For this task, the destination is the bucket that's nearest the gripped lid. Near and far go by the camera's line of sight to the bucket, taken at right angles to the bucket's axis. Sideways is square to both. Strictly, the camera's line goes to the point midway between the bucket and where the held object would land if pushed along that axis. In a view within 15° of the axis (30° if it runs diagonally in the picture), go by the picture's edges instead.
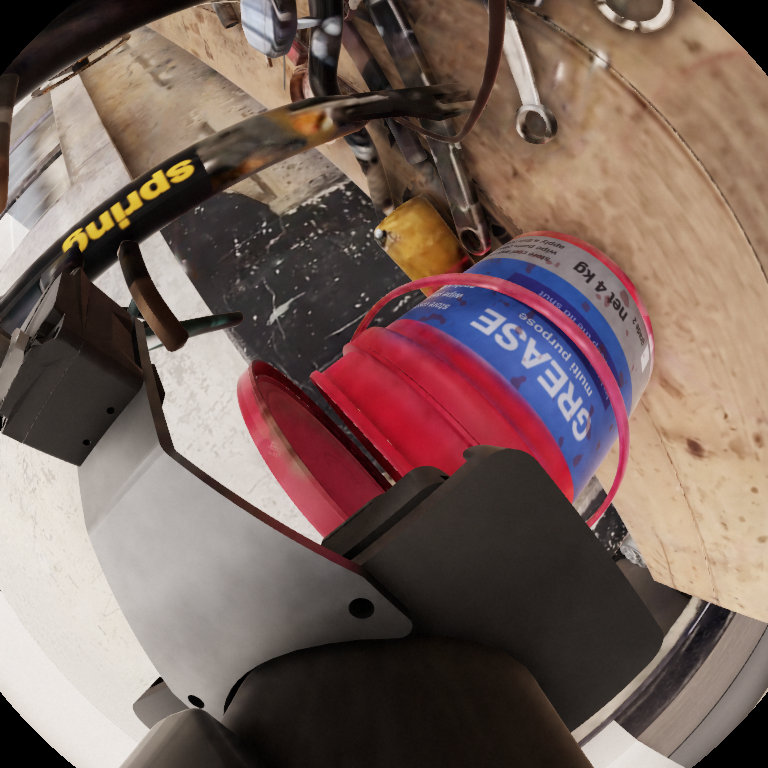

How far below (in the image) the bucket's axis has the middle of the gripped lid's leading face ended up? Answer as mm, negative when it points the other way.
-25.2

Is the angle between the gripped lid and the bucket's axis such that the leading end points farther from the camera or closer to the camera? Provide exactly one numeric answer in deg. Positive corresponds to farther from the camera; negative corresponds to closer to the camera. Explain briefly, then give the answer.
If it were straight, the gripped lid would be seen about 92° from end-on
It's seen about 98° from end-on
Its tail end leans 98 - 92 = 6° farther from the camera, so its leading end points closer to the camera
Answer: -6
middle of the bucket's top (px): (405, 488)
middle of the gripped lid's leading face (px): (364, 476)
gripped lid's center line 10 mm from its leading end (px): (353, 485)
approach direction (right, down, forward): [0.75, -0.64, 0.18]
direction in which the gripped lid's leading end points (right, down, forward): [0.75, -0.66, 0.08]
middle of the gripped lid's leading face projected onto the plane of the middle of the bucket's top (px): (380, 461)
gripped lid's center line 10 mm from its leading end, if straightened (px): (353, 485)
